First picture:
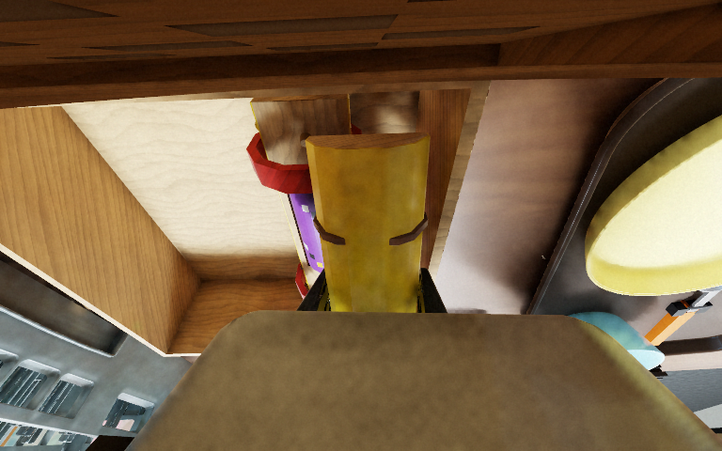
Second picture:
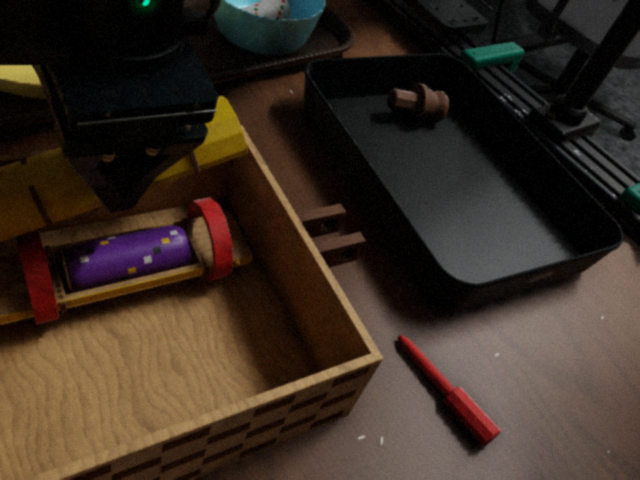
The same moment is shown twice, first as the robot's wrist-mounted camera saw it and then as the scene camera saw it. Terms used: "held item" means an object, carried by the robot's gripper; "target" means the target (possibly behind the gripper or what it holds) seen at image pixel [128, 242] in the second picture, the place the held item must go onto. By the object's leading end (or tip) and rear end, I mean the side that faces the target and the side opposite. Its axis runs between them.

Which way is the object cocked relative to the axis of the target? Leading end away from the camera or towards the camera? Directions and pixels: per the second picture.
Away

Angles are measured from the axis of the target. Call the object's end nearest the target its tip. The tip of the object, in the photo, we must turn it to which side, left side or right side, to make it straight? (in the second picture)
left

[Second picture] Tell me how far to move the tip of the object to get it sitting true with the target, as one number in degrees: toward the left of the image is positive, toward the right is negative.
13°

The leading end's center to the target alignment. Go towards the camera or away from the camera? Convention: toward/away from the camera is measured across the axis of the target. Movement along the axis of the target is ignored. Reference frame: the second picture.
Towards

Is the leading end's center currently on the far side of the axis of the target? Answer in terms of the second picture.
Yes

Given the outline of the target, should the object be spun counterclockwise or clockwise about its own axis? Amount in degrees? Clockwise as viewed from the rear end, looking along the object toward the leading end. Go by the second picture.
1° clockwise
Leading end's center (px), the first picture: x=372, y=291
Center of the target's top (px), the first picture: x=321, y=243
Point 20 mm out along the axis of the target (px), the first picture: x=317, y=271
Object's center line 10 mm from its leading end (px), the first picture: x=371, y=306
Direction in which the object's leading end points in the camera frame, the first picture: [0.08, -0.51, 0.86]
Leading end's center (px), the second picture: x=115, y=170
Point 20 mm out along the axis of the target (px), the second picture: x=127, y=220
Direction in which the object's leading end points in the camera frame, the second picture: [-0.05, 0.51, 0.86]
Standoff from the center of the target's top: 32 mm
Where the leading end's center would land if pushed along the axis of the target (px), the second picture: x=116, y=208
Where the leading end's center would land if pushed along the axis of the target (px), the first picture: x=370, y=242
